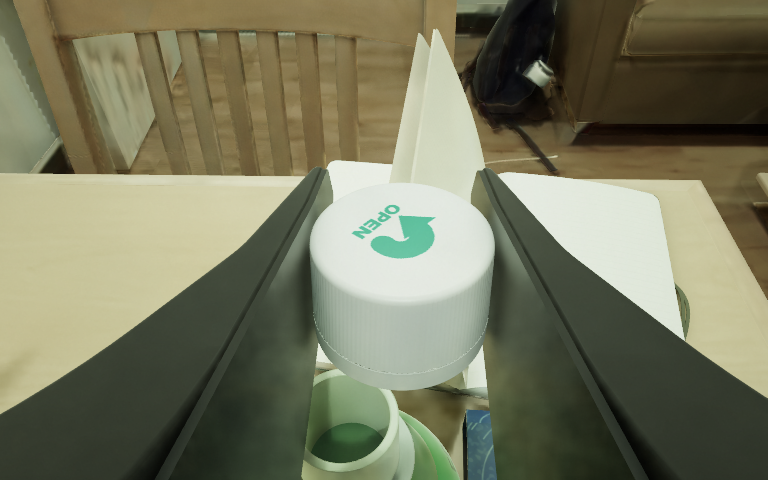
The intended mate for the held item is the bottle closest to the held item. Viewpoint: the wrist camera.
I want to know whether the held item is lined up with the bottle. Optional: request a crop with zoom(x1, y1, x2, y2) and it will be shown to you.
zoom(170, 90, 560, 480)
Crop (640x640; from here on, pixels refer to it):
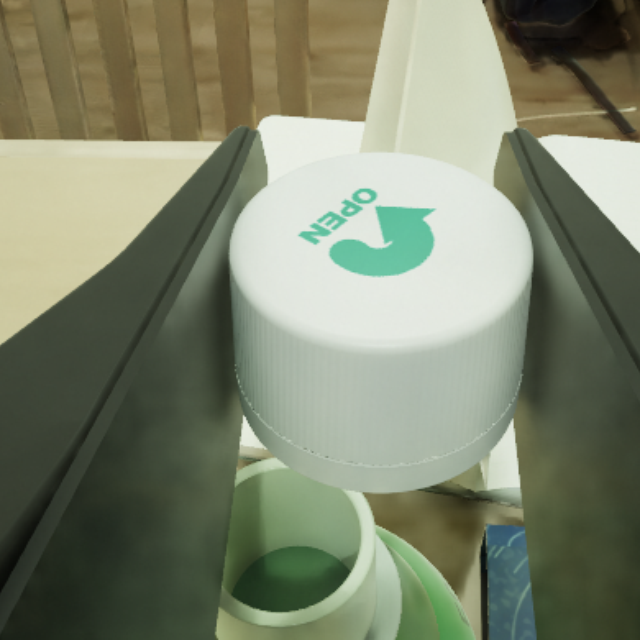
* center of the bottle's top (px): [284, 535]
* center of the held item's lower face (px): [378, 375]
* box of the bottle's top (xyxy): [191, 454, 376, 628]
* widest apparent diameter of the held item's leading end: 279 px
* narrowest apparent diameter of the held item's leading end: 212 px
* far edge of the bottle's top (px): [281, 454]
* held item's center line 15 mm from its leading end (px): [379, 276]
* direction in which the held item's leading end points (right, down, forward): [0.01, 0.76, 0.65]
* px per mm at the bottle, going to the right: 7.3
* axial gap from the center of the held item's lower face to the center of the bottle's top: 34 mm
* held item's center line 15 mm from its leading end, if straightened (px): [378, 285]
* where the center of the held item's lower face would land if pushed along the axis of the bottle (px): [377, 524]
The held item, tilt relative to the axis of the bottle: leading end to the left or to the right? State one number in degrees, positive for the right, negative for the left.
-1
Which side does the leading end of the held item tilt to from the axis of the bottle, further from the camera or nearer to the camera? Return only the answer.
nearer
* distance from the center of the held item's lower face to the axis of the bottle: 13 mm
